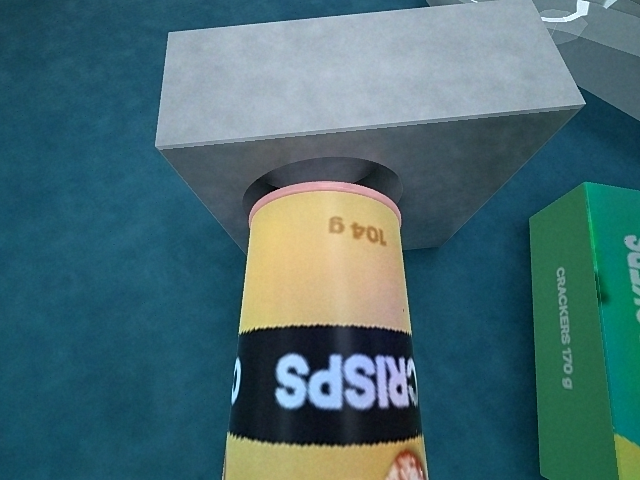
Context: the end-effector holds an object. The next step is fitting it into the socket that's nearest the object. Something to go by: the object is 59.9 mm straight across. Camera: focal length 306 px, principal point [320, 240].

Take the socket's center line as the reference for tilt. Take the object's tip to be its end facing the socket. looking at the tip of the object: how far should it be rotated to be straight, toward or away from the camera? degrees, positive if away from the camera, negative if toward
-4.2°
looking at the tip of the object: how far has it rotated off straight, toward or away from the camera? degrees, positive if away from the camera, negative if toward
+4.2°
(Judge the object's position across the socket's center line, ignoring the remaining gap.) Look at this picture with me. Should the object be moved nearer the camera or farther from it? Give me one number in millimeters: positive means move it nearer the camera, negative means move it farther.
+3 mm
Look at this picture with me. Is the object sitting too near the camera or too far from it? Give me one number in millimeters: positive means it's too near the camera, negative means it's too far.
-3 mm
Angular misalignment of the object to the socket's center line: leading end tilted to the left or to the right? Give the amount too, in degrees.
5.5° right
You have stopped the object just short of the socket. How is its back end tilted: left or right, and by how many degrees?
Left, 5.5°
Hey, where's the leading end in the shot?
[324, 224]
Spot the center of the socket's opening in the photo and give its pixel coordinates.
[323, 205]
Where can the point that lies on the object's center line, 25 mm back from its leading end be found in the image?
[324, 283]
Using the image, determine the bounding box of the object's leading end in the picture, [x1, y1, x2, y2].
[249, 179, 400, 252]
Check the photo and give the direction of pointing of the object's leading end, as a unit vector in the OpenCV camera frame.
[0.01, -0.91, 0.42]
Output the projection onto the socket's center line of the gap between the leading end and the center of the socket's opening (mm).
7
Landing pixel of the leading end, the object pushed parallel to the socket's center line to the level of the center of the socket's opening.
[323, 208]
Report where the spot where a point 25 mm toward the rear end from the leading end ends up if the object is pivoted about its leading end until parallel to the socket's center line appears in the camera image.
[331, 284]
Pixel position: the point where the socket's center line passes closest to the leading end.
[324, 221]
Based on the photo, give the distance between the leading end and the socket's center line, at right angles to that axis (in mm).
3
